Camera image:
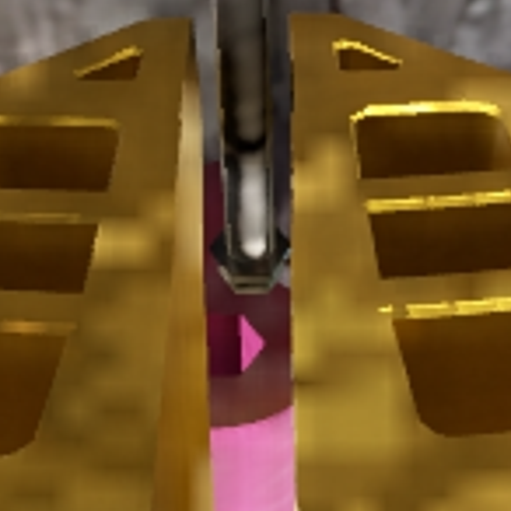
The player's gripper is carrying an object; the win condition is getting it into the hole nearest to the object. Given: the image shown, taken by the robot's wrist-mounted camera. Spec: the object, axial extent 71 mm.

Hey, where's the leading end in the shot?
[251, 271]

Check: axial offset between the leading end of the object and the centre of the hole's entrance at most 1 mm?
no

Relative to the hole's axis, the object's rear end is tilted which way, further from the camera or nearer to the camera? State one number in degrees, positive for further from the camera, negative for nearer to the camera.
-10

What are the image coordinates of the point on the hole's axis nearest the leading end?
[210, 281]

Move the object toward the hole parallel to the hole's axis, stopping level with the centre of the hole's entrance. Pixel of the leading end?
[253, 333]

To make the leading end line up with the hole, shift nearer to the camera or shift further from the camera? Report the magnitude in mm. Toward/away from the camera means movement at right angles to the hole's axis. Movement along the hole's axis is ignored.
nearer, 1.5 mm

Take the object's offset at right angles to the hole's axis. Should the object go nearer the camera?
Yes

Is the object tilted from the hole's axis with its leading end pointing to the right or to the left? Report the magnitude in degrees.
right, 1°

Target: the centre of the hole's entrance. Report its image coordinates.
[214, 344]

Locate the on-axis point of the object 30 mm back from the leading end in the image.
[242, 72]

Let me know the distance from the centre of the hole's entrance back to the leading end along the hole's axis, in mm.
10.2 mm

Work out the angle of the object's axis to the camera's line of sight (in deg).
37°

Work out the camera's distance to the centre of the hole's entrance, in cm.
12.5 cm

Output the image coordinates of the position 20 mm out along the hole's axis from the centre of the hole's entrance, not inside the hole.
[206, 215]

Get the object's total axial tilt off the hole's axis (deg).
10°
